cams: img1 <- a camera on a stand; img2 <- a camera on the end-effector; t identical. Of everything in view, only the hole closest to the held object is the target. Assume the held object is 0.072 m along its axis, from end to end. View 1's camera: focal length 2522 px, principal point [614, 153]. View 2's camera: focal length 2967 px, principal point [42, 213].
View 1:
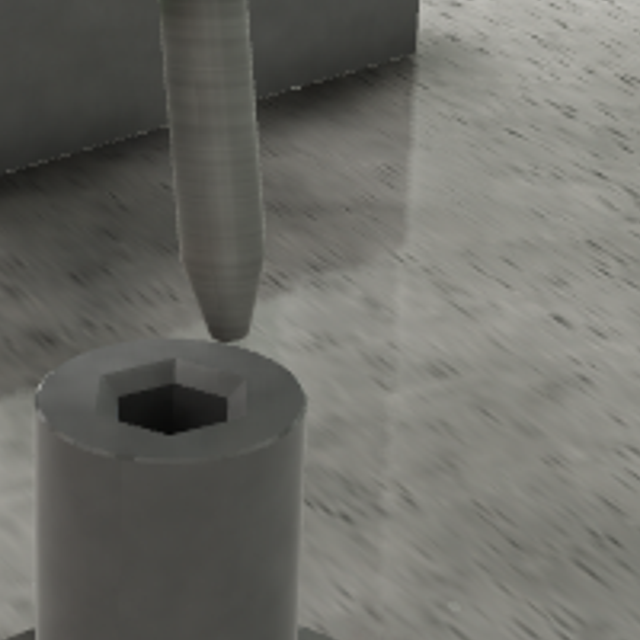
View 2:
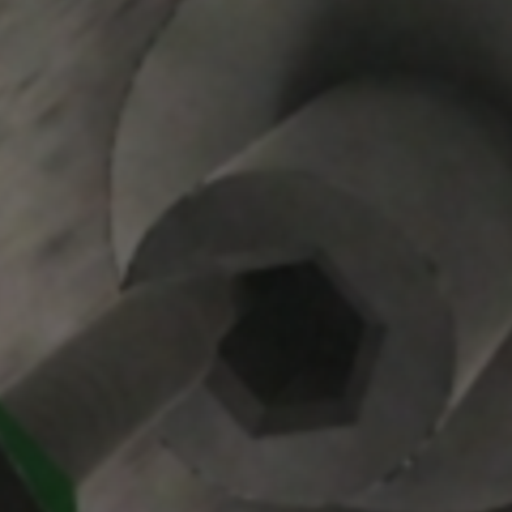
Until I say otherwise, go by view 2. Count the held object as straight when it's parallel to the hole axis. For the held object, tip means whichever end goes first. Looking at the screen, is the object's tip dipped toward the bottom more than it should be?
No

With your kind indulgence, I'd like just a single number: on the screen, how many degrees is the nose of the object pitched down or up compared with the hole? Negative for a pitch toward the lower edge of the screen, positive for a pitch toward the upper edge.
+8.6°

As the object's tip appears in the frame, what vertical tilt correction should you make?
Tip tilted down

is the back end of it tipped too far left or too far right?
left

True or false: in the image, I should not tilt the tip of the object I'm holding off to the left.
False

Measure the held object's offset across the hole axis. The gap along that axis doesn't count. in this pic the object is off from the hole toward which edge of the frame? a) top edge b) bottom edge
a

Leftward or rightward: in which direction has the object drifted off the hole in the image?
Leftward

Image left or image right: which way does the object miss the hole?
Image left

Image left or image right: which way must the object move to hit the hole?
Image right
